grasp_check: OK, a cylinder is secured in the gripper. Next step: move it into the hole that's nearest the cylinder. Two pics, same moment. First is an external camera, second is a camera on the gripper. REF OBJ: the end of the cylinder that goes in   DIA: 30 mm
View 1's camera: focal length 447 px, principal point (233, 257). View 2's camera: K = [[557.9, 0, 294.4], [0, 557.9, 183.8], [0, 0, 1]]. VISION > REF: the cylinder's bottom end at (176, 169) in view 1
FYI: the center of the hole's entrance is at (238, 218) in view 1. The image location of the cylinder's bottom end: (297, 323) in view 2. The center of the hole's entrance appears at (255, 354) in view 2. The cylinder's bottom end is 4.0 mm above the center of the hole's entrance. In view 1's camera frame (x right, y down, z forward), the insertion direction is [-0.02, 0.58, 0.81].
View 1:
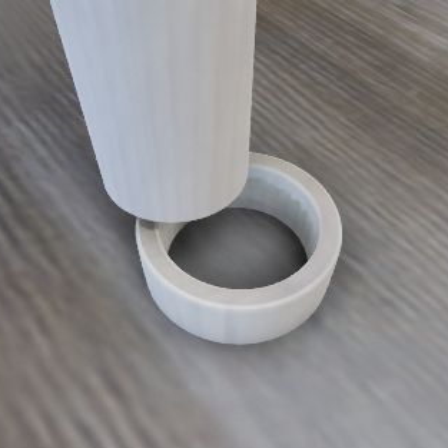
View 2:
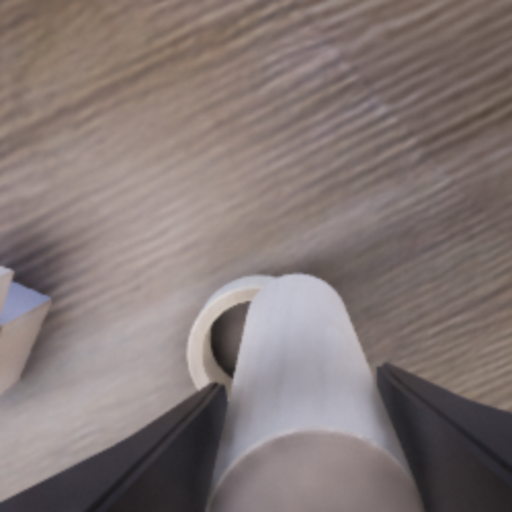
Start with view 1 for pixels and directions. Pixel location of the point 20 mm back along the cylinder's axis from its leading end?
(166, 81)
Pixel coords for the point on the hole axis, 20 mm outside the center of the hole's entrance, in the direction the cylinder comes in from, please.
(242, 141)
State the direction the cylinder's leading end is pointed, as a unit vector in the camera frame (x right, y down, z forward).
[-0.02, 0.60, 0.80]
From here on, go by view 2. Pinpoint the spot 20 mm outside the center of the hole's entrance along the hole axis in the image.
(250, 381)
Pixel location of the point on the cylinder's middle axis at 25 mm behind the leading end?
(299, 355)
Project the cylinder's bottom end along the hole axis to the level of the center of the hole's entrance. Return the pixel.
(297, 319)
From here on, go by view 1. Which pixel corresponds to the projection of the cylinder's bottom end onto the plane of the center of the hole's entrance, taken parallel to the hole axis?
(177, 183)
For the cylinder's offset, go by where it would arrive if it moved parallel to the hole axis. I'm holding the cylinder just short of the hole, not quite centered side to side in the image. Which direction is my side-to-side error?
Leftward.
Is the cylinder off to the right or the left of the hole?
It's off to the left.
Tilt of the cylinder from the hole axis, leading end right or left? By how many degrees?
0°
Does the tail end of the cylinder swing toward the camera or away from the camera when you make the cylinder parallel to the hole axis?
toward
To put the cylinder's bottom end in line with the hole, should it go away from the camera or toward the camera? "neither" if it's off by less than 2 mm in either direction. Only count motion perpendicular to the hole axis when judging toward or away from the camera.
toward
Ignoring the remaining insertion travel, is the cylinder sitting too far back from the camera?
Yes.
